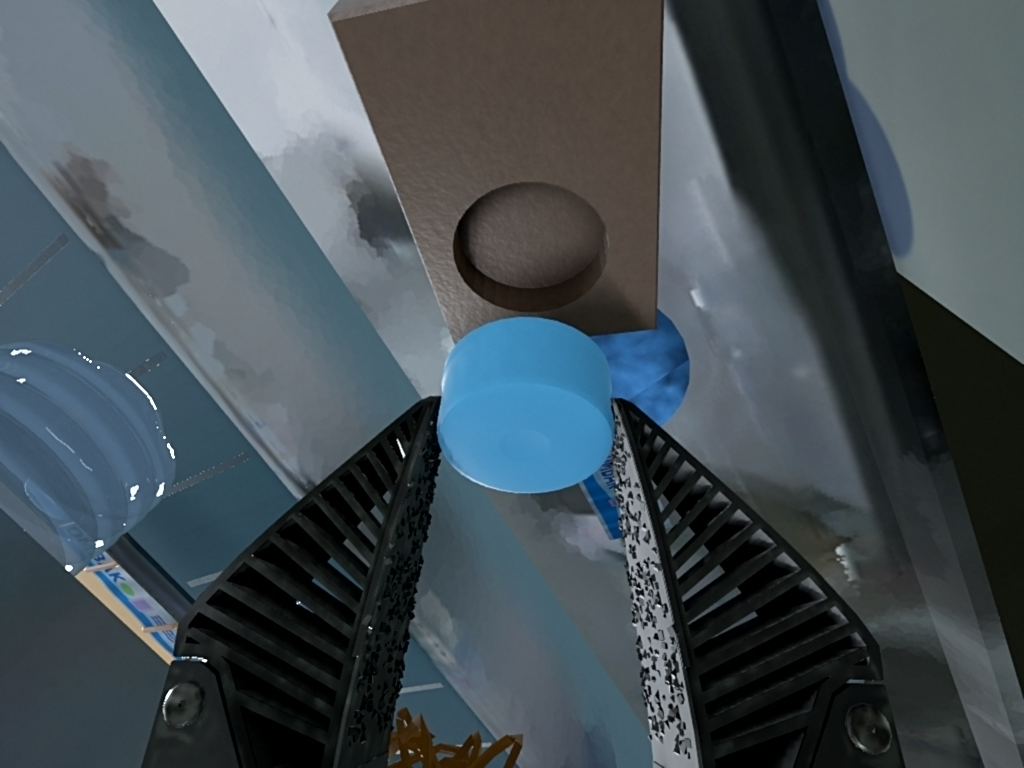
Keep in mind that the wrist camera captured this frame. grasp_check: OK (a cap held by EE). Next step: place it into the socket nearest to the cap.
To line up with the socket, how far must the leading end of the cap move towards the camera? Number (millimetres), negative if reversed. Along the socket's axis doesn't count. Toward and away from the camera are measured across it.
5.8

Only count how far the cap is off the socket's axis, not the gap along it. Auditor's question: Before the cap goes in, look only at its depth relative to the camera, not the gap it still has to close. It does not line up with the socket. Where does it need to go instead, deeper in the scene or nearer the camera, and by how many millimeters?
Nearer the camera, 5.8 mm

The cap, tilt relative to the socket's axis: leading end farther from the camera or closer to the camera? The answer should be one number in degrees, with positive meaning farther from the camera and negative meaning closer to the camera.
5

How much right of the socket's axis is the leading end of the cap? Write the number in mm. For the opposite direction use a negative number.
-0.3

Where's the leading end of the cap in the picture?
(526,383)

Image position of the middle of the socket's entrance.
(530,254)

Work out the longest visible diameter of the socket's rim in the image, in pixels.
156 px

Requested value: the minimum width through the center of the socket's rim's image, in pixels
130 px

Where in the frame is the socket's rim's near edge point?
(531,181)

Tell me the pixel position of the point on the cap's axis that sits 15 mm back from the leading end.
(525,441)

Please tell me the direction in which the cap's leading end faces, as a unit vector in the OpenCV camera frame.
[0.04, -0.70, 0.71]

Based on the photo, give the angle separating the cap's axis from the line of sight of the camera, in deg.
45°

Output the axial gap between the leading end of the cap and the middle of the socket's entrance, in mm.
35.0 mm

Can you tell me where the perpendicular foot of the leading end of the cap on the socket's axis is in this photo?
(528,364)

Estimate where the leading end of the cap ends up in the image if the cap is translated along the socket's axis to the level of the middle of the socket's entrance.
(528,274)

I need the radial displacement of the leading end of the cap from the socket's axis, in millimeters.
5.8 mm
